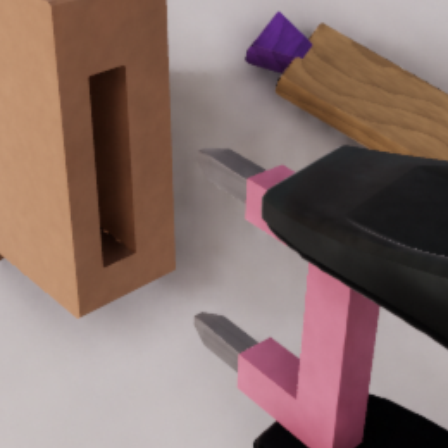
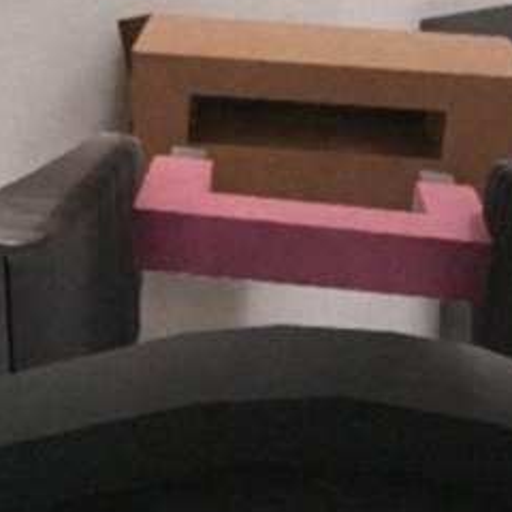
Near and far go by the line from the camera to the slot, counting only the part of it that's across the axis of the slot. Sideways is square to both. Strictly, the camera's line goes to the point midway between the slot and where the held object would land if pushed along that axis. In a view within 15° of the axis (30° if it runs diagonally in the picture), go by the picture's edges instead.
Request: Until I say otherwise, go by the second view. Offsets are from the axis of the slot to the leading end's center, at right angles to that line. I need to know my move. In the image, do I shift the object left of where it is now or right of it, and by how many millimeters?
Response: Right of it, 2 mm
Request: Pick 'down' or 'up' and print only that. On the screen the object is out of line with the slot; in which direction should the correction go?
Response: down
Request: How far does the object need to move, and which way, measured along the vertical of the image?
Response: 2 mm toward the bottom
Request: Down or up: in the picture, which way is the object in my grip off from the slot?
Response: up
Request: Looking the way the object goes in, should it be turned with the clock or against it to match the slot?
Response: Against it
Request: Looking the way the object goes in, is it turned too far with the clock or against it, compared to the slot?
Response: With it
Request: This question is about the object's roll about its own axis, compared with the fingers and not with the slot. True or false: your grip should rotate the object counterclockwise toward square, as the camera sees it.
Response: True
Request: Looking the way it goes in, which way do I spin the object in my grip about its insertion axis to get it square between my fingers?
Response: Counterclockwise
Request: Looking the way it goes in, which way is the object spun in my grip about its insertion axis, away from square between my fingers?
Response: Clockwise
